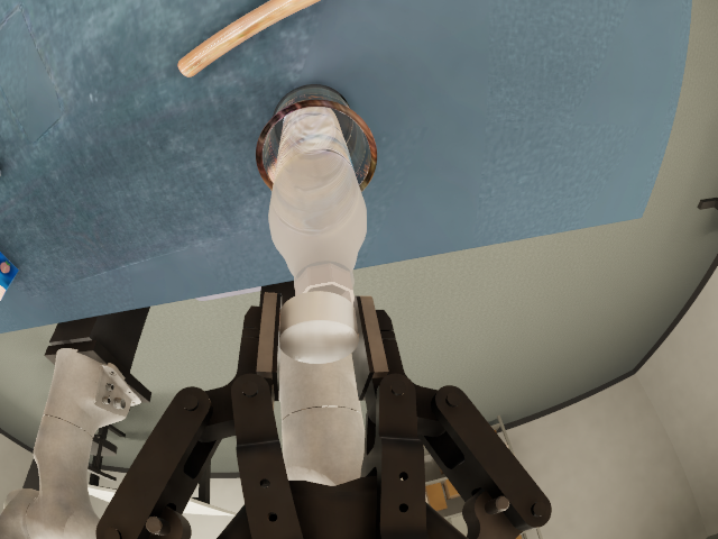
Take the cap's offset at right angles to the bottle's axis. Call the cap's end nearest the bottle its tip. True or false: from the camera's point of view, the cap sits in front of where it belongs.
False
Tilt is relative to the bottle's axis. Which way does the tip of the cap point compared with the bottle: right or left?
Right
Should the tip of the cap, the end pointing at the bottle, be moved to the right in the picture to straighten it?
No
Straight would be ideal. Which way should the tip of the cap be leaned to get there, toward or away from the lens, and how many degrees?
Away from the lens, 3°
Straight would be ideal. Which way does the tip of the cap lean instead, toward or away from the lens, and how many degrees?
Toward the lens, 3°
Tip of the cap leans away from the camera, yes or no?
No
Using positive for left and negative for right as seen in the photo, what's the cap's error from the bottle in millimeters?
+3.9 mm
